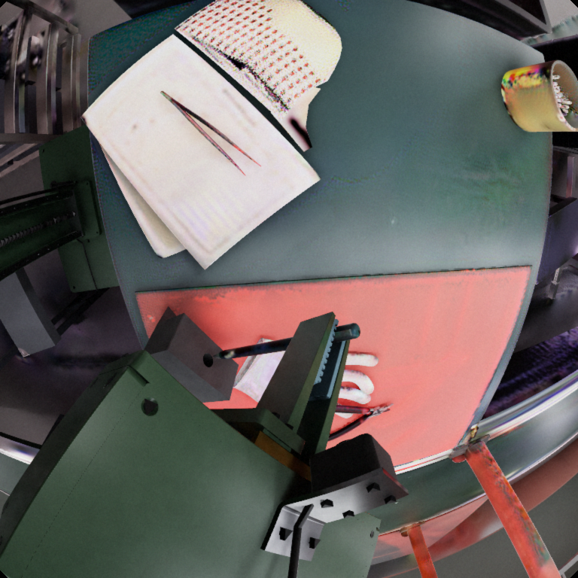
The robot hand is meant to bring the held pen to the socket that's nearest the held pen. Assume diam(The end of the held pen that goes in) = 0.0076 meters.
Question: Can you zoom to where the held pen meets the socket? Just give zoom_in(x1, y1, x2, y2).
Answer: zoom_in(180, 310, 280, 410)
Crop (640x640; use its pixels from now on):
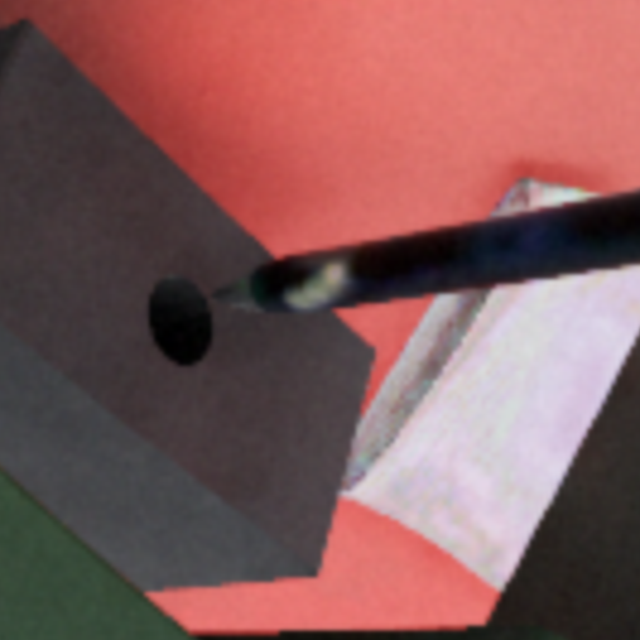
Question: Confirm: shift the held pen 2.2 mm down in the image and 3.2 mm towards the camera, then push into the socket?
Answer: Not yet. Swing the held pen's rear end 3° up in the image and 15° away from the camera, pivoting on its leading end. Then make that move, and guide it straight in.
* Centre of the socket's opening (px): (181, 320)
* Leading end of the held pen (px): (216, 296)
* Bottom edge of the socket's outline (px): (192, 365)
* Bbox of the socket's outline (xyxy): [148, 275, 212, 365]
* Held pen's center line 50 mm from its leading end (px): (444, 260)
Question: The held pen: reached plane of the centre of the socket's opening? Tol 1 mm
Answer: No
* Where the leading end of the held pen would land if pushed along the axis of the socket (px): (192, 301)
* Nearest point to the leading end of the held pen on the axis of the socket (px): (205, 315)
